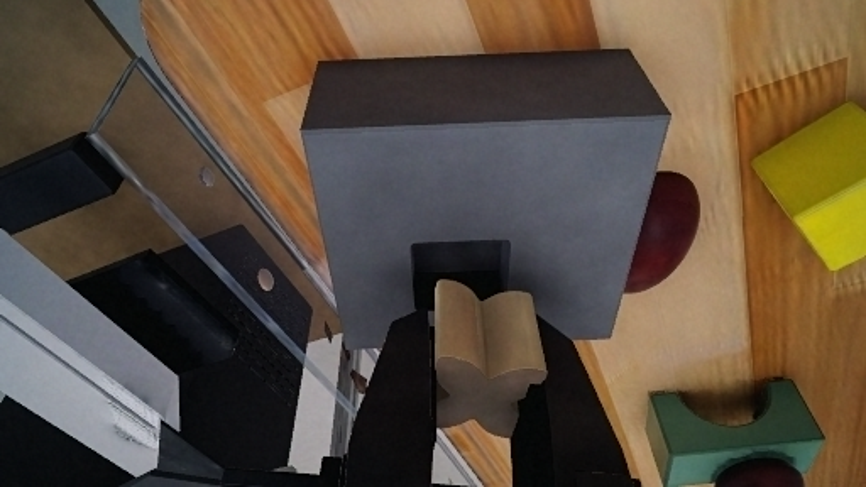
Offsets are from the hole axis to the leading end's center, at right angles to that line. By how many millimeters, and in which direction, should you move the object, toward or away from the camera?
2 mm toward the camera

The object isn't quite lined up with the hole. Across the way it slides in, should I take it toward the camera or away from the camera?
toward

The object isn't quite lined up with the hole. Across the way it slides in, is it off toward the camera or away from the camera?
away

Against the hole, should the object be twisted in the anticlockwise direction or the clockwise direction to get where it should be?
anticlockwise

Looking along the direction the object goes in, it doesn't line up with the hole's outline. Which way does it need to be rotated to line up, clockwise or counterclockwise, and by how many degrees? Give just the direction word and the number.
counterclockwise 13

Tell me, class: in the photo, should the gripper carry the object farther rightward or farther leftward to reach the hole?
It should carry it farther leftward.

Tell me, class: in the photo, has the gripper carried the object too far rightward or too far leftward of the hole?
It has carried it too far rightward.

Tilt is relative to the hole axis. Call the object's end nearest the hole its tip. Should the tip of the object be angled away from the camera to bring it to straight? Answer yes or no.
no

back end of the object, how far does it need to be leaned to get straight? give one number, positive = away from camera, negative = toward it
+6°
